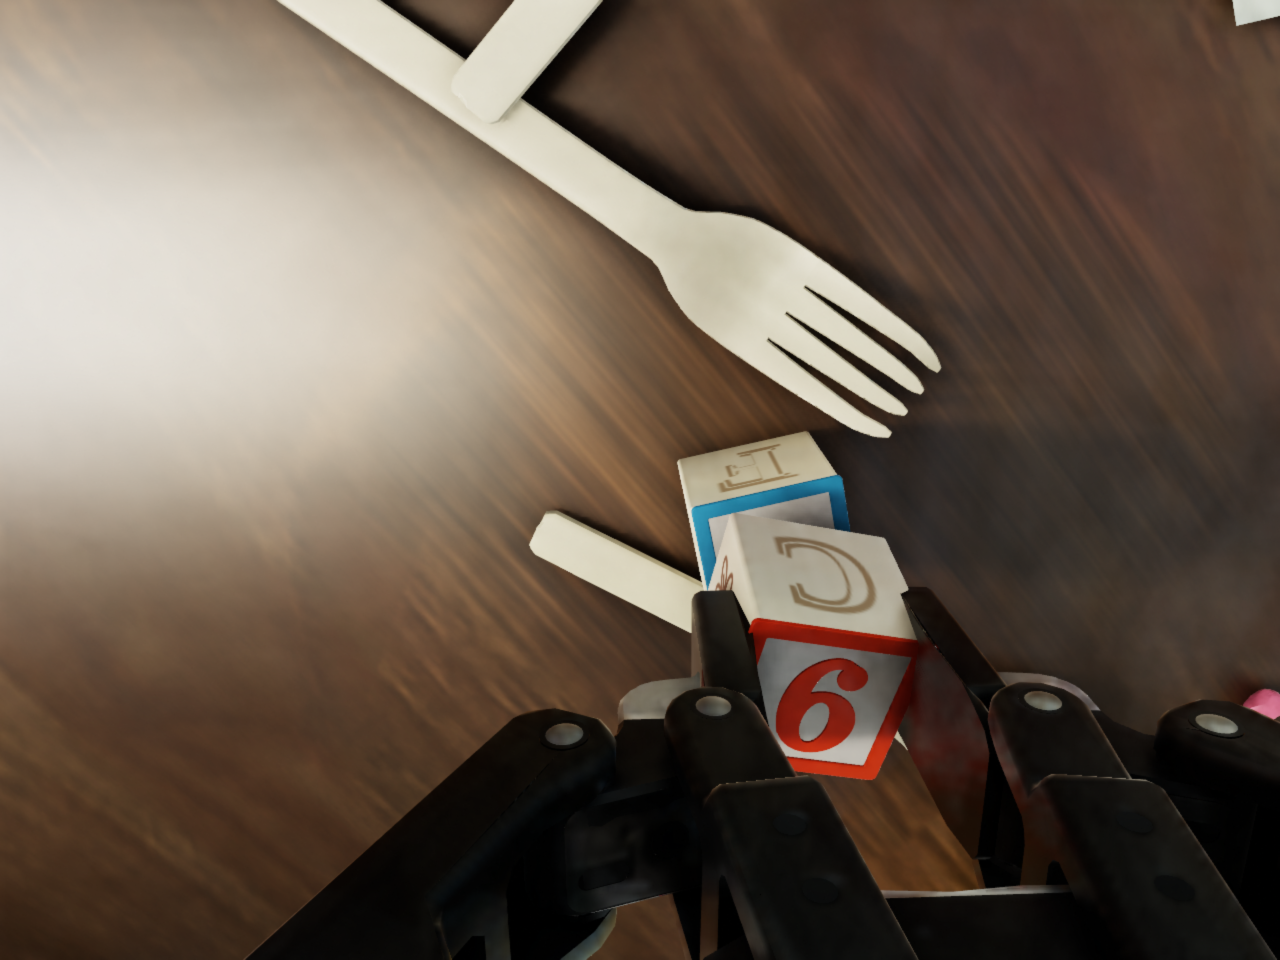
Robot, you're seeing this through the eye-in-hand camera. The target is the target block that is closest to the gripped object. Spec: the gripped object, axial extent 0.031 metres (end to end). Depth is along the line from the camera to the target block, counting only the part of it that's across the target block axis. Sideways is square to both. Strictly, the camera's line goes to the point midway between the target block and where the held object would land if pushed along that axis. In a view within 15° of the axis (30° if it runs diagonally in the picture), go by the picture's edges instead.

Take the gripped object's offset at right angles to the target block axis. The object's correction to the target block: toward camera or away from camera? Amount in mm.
Toward camera, 2.6 mm.
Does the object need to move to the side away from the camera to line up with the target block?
No
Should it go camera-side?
Yes.
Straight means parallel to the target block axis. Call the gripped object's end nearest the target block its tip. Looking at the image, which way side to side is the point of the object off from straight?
Right
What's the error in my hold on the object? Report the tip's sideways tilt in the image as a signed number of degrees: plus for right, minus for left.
5°
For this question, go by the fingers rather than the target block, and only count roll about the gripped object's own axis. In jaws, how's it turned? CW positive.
+11°
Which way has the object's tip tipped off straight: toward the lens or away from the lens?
Toward the lens, by 11°.
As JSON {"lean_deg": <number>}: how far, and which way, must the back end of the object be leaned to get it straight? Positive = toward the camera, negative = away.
{"lean_deg": 11}
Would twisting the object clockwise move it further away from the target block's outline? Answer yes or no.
Yes
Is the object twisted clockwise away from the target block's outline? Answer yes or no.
Yes
